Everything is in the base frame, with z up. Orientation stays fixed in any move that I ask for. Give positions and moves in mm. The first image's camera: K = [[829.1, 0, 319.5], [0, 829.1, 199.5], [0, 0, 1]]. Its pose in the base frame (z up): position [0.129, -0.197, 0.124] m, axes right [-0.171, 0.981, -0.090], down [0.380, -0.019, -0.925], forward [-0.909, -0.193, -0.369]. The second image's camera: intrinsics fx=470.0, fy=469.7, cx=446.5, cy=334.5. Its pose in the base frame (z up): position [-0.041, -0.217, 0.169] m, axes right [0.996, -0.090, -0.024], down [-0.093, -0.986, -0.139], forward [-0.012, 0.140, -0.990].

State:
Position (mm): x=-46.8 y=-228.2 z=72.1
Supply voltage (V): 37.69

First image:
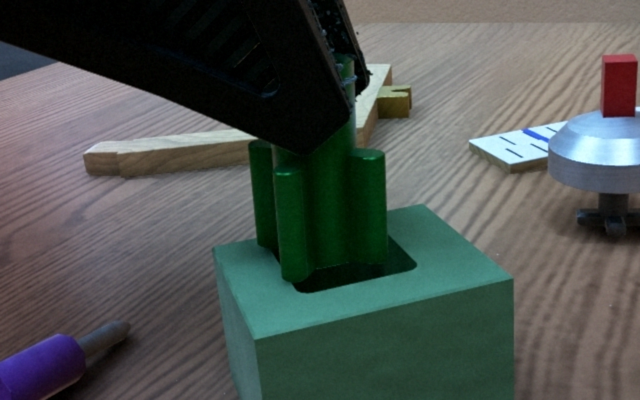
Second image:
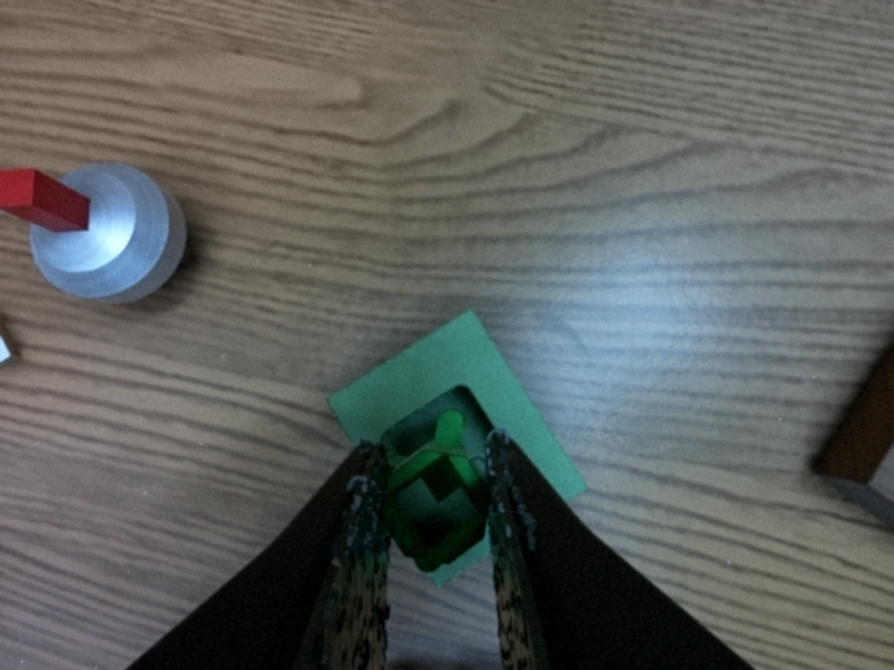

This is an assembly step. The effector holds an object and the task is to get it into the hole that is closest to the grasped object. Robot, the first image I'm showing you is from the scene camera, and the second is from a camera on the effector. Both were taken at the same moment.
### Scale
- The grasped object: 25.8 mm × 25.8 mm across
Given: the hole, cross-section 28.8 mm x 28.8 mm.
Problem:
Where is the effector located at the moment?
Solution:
x=-46.8 y=-228.2 z=72.1

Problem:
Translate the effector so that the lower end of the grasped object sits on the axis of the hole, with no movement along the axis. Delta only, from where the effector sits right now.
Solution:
x=1.9 y=5.2 z=0.0
